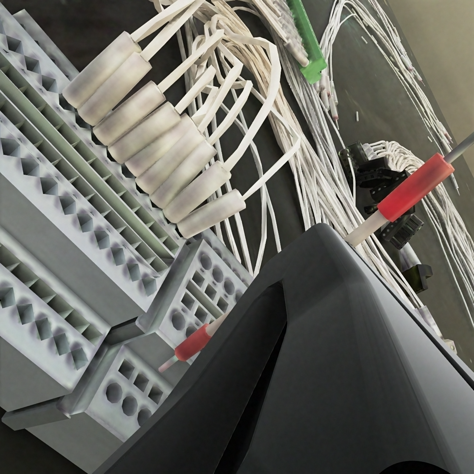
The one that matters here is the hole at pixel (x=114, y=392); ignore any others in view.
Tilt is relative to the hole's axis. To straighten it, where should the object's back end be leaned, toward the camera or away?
It should be leaned away from the camera.
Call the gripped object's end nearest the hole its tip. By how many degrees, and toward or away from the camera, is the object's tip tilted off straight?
3.2 degrees, away from the camera.
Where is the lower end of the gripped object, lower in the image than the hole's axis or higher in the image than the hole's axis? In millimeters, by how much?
2.0 mm higher
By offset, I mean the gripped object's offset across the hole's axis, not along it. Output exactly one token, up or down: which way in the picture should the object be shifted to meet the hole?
down
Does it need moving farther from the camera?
No.
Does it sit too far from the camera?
Yes.
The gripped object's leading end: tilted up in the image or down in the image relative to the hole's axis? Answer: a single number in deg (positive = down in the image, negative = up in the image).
14.1
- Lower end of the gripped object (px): [160, 370]
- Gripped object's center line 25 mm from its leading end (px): [231, 316]
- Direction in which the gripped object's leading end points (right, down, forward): [-0.64, 0.56, 0.53]
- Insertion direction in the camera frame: [-0.76, 0.34, 0.56]
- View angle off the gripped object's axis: 41.9°
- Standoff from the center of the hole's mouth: 9.9 mm
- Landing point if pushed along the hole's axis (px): [132, 378]
